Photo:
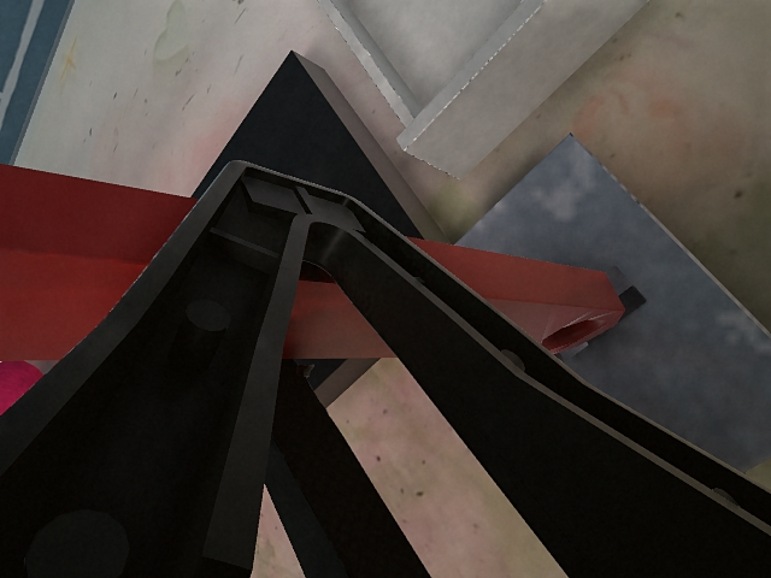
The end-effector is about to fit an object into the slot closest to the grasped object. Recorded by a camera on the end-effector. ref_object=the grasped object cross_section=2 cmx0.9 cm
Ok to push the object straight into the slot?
Not yet. Swing the object's back end 2.2° toward the top of the picture and 14.0° toward the viewer, pivoting on its leading end. Twist it 9.6° anticlockwise, as seen from its back end. Shift the object 1 mm toward the top of the picture. Then guide it straight in.
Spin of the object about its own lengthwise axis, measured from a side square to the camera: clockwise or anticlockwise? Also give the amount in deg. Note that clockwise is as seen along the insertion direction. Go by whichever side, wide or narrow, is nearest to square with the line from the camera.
33.2° anticlockwise
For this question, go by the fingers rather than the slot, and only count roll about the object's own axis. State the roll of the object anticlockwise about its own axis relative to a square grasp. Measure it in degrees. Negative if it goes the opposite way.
-15.0
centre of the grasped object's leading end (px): [587, 316]
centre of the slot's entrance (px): [590, 313]
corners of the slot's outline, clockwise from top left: [538, 325], [615, 264], [647, 301], [566, 361]
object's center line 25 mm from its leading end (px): [512, 311]
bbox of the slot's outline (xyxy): [538, 264, 647, 361]
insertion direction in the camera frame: [0.60, 0.09, 0.79]
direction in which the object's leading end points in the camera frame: [0.78, 0.07, 0.62]
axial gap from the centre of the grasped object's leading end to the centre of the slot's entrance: 2 mm
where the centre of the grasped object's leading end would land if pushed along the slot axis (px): [590, 317]
